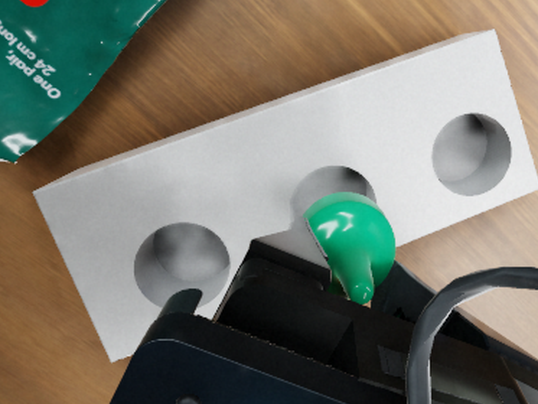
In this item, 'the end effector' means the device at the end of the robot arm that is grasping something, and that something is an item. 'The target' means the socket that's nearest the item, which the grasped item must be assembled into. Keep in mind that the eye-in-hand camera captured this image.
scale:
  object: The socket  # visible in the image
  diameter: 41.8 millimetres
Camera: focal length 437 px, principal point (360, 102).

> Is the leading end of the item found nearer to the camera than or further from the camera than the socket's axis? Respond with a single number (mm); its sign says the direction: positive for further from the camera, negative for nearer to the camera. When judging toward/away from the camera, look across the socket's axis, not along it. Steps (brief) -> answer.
Leading end at (343, 239), socket at (333, 208)
Gap along the axis ≈ 22.6 mm
Pushed straight in, it lands at (337, 220)
Its miss has a component of 12.4 px further from the camera
Scale that way ≈ 2.02 px/mm
Offset = 12.4 / 2.02 = 6.1 mm
=> 6.1
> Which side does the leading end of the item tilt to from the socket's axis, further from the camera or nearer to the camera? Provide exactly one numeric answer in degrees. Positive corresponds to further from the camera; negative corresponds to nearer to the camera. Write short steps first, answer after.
If it were straight, the item would be seen about 23° from end-on
It's seen about 22° from end-on
Its back end leans 23 - 22 = 1° nearer to the camera, so its leading end points further from the camera
=> 1
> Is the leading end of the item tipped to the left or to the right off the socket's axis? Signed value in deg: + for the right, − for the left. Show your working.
Leading end at (343, 239)
30 mm back along its center line: (353, 270)
If it were straight, that would be at (352, 272)
The difference has a component of 1.0 px to the right
At about 2.81 px/mm, that's 1.0 / 2.81 = 0.4 mm
Its back end leans asin(0.4 / 30) = 1° that way, so its leading end points to the left
=> -1
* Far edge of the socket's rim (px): (345, 248)
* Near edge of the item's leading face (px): (329, 194)
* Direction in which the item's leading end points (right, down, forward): [-0.16, -0.06, 0.98]
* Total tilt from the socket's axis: 1 deg
